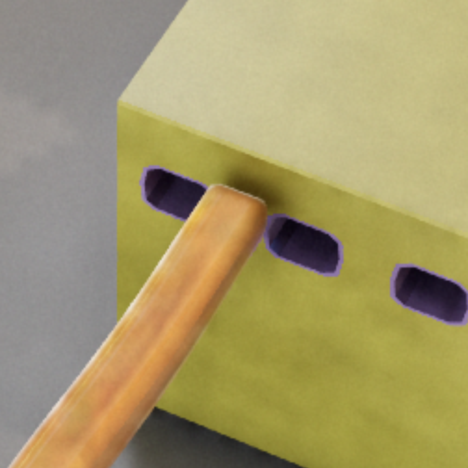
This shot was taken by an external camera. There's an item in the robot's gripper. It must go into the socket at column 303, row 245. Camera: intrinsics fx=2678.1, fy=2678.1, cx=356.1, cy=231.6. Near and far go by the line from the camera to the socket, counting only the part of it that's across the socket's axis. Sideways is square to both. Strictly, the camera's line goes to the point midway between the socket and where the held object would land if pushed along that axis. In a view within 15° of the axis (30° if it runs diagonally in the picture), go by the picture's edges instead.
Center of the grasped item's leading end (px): (240, 204)
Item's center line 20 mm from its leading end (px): (178, 296)
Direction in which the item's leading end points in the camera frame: [0.38, -0.62, 0.69]
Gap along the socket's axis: 3 mm
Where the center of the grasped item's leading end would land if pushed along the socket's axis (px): (248, 192)
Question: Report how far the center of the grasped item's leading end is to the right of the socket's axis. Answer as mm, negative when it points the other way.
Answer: -10
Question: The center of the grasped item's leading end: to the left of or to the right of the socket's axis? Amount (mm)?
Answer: 10 mm left
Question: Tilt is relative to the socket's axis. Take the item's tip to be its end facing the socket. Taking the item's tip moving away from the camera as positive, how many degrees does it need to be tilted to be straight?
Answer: -5.9°
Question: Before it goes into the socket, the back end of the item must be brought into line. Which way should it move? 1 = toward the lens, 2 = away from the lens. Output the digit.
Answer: 2
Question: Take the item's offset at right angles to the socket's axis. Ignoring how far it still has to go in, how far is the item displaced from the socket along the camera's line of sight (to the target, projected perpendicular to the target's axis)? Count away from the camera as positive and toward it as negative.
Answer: -4 mm
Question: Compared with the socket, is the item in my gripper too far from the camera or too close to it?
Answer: It's too close to the camera.
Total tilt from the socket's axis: 5.9°
